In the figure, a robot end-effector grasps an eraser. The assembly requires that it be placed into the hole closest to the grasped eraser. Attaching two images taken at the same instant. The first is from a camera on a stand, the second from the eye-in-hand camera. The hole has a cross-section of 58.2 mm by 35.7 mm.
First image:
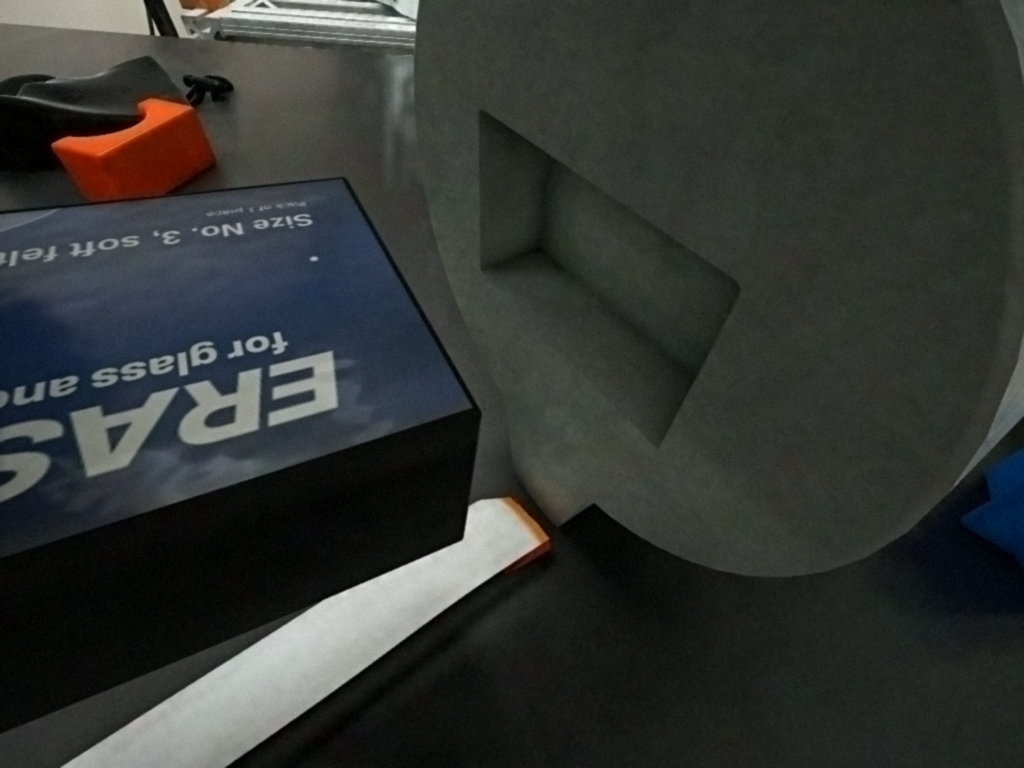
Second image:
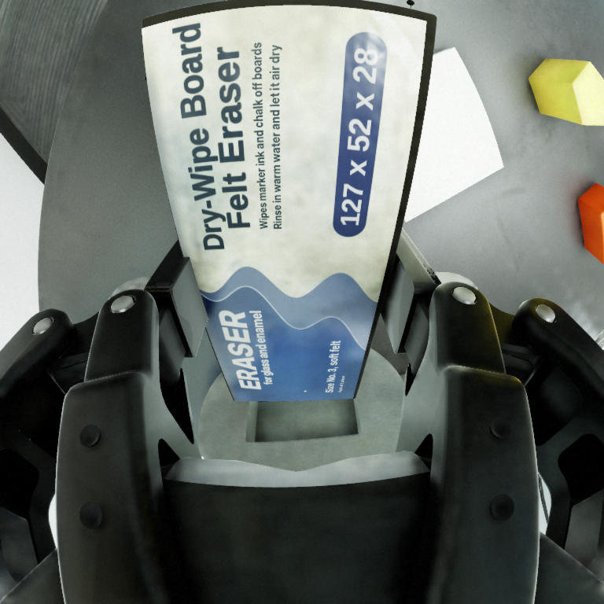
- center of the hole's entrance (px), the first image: (567, 275)
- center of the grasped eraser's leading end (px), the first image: (403, 348)
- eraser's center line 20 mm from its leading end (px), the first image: (259, 382)
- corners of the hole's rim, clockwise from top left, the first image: (477, 104), (743, 285), (659, 451), (480, 271)
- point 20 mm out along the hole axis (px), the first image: (467, 317)
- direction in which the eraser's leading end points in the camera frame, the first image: [0.88, -0.26, 0.40]
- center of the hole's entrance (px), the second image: (302, 409)
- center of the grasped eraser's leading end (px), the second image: (294, 372)
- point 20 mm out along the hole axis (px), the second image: (297, 388)
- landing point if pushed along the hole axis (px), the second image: (302, 407)
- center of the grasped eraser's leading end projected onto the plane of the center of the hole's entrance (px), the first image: (565, 279)
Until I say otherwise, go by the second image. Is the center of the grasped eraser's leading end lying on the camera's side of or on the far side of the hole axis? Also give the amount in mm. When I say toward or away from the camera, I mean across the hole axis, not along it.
1.0 mm to the far side
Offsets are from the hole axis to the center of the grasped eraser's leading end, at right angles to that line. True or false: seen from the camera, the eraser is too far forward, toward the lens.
False
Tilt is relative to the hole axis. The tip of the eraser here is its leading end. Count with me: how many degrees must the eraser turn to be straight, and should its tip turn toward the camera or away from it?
8 degrees, toward the camera.
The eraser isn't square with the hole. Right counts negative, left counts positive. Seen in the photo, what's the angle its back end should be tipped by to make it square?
6°
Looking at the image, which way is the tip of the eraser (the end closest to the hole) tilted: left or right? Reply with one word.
left
